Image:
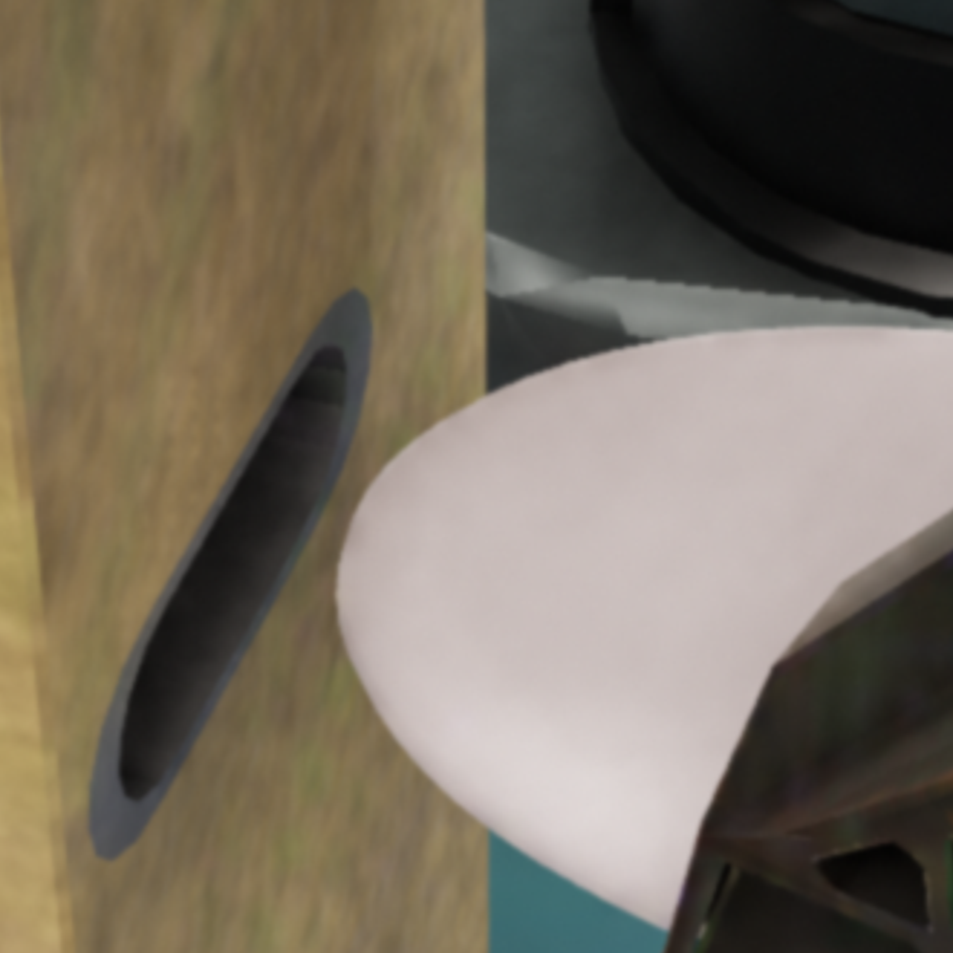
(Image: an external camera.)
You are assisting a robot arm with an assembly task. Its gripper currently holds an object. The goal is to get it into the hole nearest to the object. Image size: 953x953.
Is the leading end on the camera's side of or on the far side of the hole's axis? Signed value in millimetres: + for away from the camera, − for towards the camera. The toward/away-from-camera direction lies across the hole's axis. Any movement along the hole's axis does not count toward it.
+2.4
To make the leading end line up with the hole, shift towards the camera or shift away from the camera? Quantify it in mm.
2.4 mm towards
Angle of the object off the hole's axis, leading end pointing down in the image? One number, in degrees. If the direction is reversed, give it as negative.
-4
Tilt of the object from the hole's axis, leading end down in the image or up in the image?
up
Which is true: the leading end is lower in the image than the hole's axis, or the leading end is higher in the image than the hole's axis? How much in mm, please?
6.3 mm higher
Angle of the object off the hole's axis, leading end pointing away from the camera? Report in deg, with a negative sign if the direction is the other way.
+12
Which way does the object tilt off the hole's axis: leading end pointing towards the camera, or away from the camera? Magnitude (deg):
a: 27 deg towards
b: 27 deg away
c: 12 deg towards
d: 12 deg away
d
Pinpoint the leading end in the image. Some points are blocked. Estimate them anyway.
(381, 485)
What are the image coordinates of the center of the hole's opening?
(237, 566)
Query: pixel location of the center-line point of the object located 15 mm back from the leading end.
(606, 550)
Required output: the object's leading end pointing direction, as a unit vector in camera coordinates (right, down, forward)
[-0.78, -0.30, 0.55]
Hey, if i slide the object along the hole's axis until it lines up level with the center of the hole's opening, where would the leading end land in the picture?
(272, 464)
